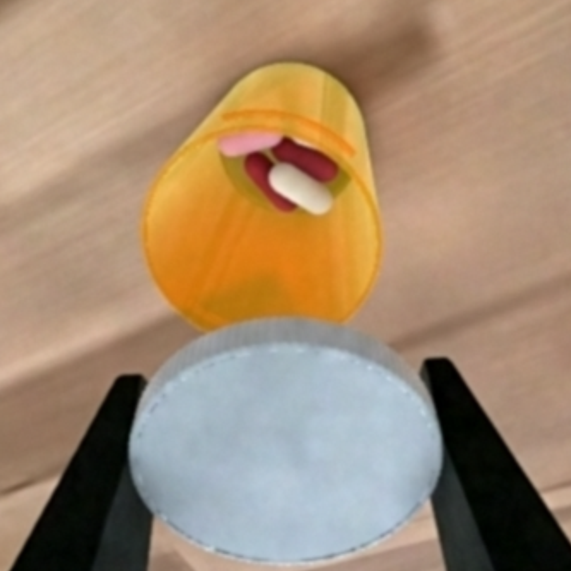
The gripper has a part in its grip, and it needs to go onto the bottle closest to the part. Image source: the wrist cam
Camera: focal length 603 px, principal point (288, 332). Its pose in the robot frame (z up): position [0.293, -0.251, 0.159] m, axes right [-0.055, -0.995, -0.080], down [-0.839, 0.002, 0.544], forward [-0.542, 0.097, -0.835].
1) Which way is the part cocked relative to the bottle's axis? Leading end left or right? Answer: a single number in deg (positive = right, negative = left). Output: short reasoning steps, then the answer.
Leading end at (286, 440)
10 mm back along its center line: (286, 490)
If it were straight, that would be at (280, 489)
The difference has a component of 6.5 px right
At about 7.06 px/mm, that's 6.5 / 7.06 = 0.9 mm
Its tail end leans asin(0.9 / 10) = 5° that way, so its leading end points left
=> -5

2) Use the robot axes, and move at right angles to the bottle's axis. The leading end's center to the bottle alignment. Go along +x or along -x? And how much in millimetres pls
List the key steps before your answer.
Move right ≈ -9.7 mm, along [-0.22, -0.98, 0.00]
Move to the far side ≈ -19.3 mm, along [-0.98, 0.22, 0.00]
x: -9.7 × -0.22 + -19.3 × -0.98 = 21.0 mm
=> 21.0 mm +x

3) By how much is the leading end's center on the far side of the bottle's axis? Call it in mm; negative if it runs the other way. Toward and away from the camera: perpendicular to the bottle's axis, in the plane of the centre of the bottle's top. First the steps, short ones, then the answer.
Leading end at (286, 440), bottle at (260, 249)
Gap along the axis ≈ 24.4 mm
Pushed straight on, it lands at (296, 350)
Its miss has a component of 92.3 px to the far side
Scale that way ≈ 4.78 px/mm
Offset = 92.3 / 4.78 = 19.3 mm
=> 19.3

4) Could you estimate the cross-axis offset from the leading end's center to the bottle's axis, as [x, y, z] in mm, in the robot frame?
[20.9, 5.3, 0.0]

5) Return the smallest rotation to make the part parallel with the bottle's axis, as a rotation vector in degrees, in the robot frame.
[-5, 1, 0]

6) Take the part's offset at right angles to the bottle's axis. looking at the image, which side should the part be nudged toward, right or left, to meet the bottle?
left

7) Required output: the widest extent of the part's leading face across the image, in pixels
299

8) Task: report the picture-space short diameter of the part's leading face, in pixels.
218

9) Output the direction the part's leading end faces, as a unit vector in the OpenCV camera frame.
[-0.01, -0.56, 0.83]

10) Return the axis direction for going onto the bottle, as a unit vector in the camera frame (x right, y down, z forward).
[0.08, -0.54, 0.83]

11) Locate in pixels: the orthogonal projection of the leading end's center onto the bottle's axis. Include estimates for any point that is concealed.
(239, 326)
